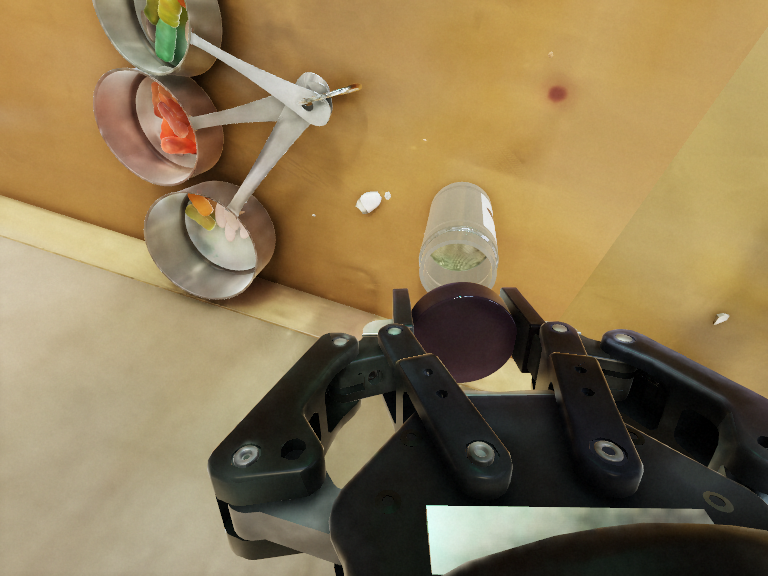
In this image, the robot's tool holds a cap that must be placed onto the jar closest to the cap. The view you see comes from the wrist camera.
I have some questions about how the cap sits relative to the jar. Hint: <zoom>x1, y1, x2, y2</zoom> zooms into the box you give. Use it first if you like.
<zoom>370, 160, 610, 400</zoom>
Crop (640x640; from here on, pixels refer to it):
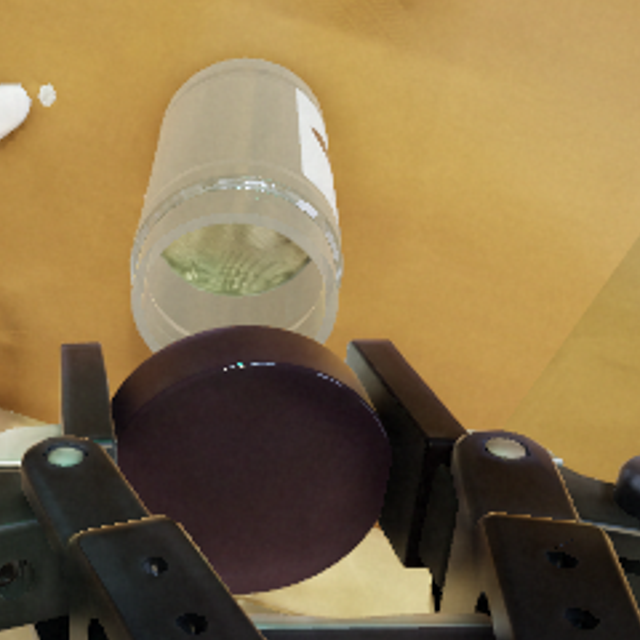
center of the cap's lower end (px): [233, 443]
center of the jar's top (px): [232, 304]
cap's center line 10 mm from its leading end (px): [245, 481]
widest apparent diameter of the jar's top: 207 px
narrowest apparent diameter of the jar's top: 171 px
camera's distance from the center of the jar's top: 18.5 cm
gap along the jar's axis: 34.8 mm
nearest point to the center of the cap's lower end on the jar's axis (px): [226, 416]
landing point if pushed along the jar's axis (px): [238, 328]
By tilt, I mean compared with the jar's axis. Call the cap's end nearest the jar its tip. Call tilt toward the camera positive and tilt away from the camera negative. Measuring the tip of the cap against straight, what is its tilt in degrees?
-5°
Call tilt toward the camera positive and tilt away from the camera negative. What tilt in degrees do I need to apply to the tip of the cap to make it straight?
+5°
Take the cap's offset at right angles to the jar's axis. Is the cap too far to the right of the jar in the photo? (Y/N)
Y
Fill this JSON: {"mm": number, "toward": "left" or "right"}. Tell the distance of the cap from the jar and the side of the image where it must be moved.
{"mm": 1.4, "toward": "left"}
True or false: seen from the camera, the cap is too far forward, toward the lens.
False
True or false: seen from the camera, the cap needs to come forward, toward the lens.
True
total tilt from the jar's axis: 12 deg
